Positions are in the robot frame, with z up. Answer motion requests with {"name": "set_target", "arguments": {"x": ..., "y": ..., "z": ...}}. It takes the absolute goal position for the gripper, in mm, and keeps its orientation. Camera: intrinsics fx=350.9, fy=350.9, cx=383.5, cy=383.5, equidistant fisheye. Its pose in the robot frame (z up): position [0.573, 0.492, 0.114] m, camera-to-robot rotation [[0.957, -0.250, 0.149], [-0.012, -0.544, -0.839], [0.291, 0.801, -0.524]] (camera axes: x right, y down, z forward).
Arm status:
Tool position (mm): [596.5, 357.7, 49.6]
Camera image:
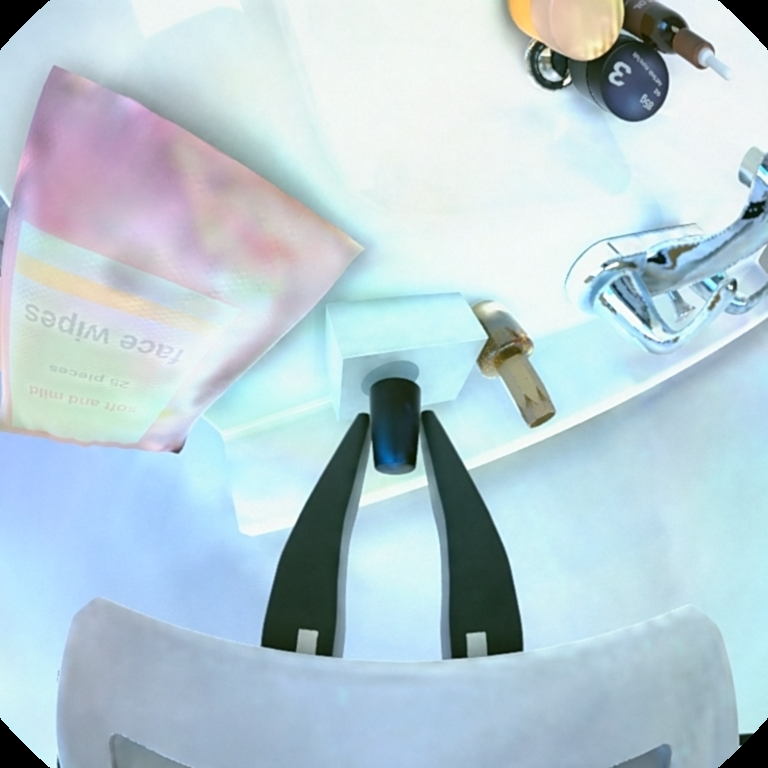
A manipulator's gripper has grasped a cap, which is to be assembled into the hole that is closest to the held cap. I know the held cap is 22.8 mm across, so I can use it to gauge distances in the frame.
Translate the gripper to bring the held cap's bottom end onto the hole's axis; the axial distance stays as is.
{"name": "set_target", "arguments": {"x": 596.4, "y": 357.4, "z": 49.6}}
